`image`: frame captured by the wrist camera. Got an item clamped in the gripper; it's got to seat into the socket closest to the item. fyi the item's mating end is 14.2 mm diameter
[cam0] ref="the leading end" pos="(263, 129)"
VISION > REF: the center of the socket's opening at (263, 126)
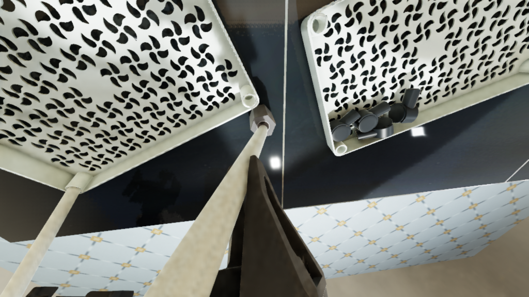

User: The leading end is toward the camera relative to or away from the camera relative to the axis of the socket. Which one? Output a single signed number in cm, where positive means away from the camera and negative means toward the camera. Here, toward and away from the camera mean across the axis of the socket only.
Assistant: +0.19

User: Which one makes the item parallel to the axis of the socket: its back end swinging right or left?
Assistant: right

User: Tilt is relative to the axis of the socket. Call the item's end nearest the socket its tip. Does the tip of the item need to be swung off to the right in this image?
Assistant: No.

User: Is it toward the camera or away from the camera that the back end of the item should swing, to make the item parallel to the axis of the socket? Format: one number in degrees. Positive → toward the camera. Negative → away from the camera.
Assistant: -14.0
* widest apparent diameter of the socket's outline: 12 px
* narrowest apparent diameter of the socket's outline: 11 px
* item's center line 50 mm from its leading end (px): (257, 141)
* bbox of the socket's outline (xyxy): [257, 121, 269, 132]
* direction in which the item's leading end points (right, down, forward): [0.11, -0.35, 0.93]
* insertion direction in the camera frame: [-0.11, -0.53, 0.84]
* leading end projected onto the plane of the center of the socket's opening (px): (262, 128)
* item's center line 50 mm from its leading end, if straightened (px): (267, 150)
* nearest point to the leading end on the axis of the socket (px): (263, 128)
